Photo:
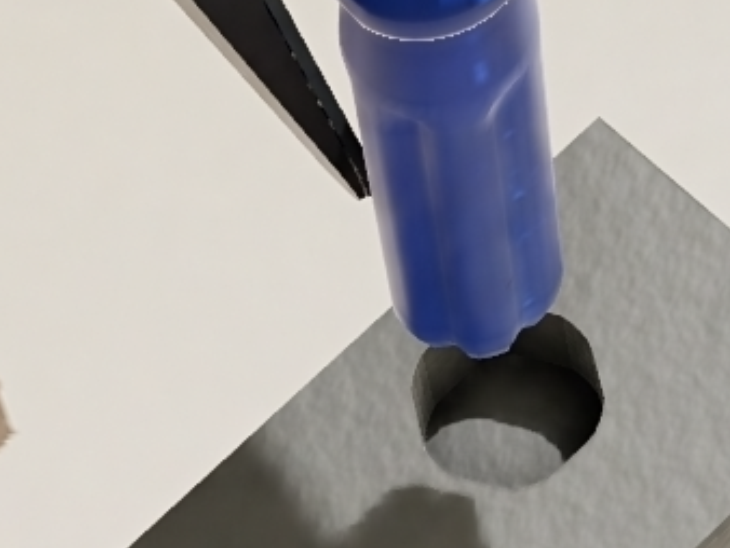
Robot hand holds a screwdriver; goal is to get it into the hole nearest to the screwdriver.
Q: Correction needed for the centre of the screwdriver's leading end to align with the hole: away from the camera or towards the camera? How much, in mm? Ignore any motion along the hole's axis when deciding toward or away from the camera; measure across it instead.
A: Away, 0.6 mm
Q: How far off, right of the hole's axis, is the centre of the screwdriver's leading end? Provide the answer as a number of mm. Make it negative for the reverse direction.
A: -0.6
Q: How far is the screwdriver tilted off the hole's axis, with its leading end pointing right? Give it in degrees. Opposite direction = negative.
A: -1
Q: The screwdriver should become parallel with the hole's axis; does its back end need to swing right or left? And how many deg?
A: Left, 1°
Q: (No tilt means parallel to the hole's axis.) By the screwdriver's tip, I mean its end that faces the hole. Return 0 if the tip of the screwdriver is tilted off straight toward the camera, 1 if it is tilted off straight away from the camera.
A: 1
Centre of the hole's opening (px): [506, 394]
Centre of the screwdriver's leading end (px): [477, 296]
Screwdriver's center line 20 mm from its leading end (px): [461, 190]
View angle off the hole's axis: 26°
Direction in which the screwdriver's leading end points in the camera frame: [0.04, 0.41, 0.91]
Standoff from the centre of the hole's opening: 19.6 mm
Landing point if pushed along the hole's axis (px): [501, 402]
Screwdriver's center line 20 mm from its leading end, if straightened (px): [452, 177]
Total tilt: 4°
